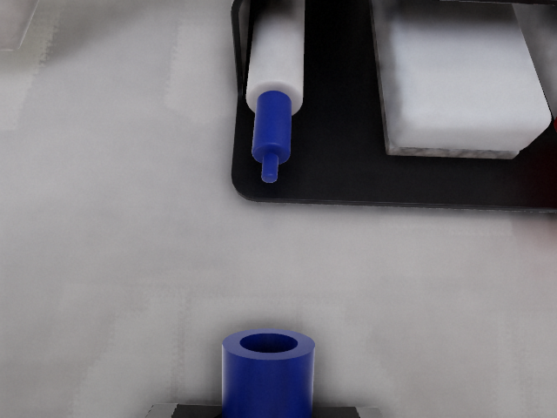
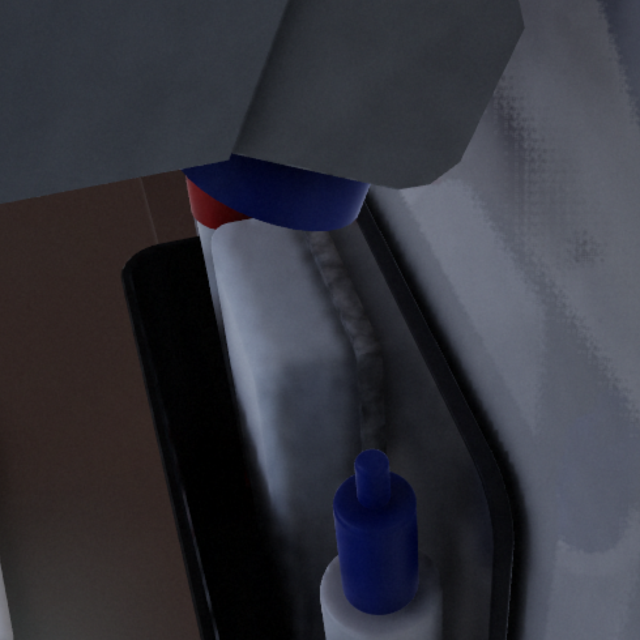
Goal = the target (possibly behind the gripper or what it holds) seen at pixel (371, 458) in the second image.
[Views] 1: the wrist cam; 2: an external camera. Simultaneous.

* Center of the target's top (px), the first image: [269, 180]
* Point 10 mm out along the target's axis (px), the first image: [267, 213]
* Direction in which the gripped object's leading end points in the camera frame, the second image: [-0.40, 0.75, 0.53]
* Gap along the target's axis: 43.1 mm
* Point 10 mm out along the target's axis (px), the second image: [368, 403]
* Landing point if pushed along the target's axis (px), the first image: [275, 164]
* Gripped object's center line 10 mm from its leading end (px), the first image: [267, 391]

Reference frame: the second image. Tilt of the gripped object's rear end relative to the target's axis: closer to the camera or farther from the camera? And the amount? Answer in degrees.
6° farther

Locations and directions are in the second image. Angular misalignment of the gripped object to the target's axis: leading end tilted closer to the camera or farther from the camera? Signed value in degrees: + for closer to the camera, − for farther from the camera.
6
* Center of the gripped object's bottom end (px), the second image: [268, 173]

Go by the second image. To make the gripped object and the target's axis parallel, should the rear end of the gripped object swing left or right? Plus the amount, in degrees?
24° left
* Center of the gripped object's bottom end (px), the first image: [268, 342]
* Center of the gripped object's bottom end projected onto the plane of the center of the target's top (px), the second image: [304, 466]
